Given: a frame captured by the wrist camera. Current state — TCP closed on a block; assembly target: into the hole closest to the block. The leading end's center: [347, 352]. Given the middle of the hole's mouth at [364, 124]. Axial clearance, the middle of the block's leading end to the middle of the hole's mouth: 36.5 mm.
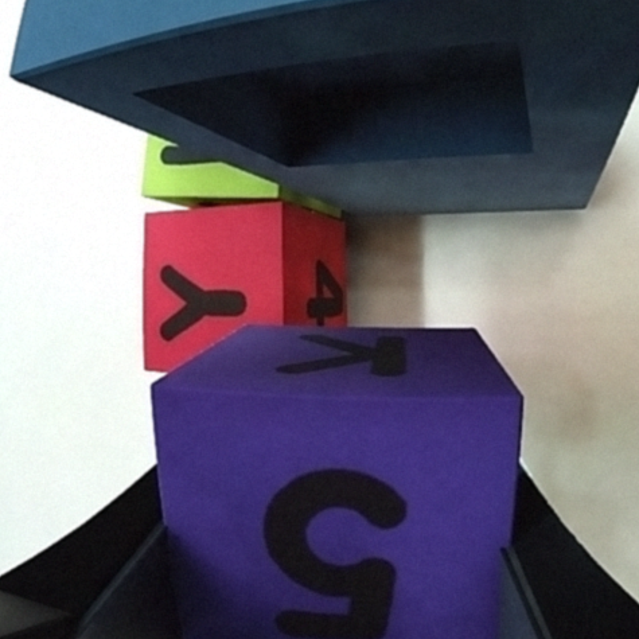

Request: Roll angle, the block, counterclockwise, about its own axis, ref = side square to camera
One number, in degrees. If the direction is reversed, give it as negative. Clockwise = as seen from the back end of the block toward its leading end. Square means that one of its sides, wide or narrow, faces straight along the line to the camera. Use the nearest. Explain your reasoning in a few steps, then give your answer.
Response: Across its leading end, its midline runs from [207, 346] to [494, 352]
Square to the camera, that would run from [203, 349] to [491, 349]
So it's rolled about 5° counterclockwise
So: 5

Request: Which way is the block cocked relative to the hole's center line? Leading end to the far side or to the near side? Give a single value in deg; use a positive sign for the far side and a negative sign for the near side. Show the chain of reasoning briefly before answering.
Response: If it were straight, the block would be seen about 96° from end-on
It's seen about 103° from end-on
Its back end leans 103 - 96 = 7° to the far side, so its leading end points to the near side
So: -7

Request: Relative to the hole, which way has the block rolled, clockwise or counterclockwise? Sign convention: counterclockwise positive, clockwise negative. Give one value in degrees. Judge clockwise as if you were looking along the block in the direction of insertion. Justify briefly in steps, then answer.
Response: Across its leading end, its midline runs from [207, 346] to [494, 352]
Matched to the hole, that would run from [222, 339] to [495, 361]
So it's rolled about 15° clockwise
So: -15

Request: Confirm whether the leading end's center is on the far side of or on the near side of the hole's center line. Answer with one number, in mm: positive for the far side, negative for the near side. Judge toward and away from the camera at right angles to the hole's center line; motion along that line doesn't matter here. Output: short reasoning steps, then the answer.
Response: Leading end at [347, 352], hole at [364, 124]
Gap along the axis ≈ 36.5 mm
Pushed straight in, it lands at [349, 142]
Its miss has a component of 18.2 px to the far side
Scale that way ≈ 1.63 px/mm
Offset = 18.2 / 1.63 = 11.2 mm
So: 11.2
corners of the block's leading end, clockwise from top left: [148, 383], [245, 323], [475, 327], [525, 395]
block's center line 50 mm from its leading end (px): [350, 592]
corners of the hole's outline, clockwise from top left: [130, 93], [517, 40], [533, 152], [288, 167]
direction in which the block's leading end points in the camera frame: [0.00, -1.00, 0.01]
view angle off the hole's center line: 73°
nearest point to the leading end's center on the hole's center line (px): [362, 360]
